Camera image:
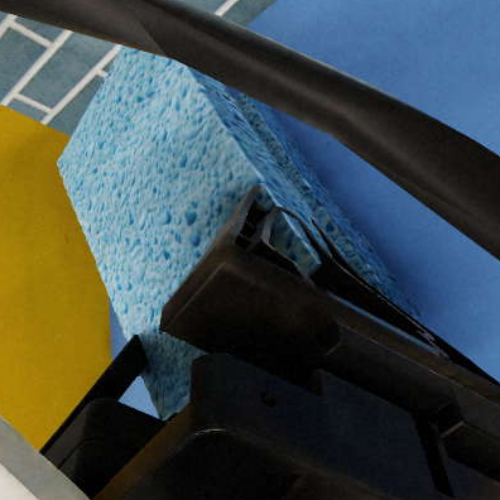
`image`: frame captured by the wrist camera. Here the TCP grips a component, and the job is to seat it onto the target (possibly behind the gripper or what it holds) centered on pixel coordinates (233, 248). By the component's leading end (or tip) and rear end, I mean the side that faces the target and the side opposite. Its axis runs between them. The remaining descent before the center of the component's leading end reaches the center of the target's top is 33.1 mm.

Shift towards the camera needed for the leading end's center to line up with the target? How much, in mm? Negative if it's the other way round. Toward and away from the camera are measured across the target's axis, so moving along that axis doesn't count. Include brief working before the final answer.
Leading end at (184, 205), target at (233, 248)
Gap along the axis ≈ 33.1 mm
Pushed straight on, it lands at (248, 233)
Its miss has a component of 8.1 px closer to the camera
Scale that way ≈ 1.89 px/mm
Offset = 8.1 / 1.89 = 4.3 mm
So: -4.3
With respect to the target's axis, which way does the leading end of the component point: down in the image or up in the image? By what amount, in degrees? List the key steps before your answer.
Leading end at (184, 205)
10 mm back along its center line: (161, 201)
If it were straight, that would be at (162, 196)
The difference has a component of 5.6 px down in the image
At about 3.05 px/mm, that's 5.6 / 3.05 = 1.8 mm
Its rear end leans asin(1.8 / 10) = 10° that way, so its leading end points up in the image
So: up, 10°
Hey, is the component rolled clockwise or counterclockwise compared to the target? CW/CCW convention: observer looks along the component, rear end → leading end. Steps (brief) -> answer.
Across its leading end, its midline runs from (131, 276) to (249, 119)
Matched to the target, that would run from (132, 279) to (247, 116)
So it's rolled about 2° clockwise
So: clockwise
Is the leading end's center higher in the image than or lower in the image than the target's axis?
higher
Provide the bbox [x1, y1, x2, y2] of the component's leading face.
[84, 15, 354, 422]
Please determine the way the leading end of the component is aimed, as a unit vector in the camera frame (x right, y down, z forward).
[0.78, 0.09, 0.62]
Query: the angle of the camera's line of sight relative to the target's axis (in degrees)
46°
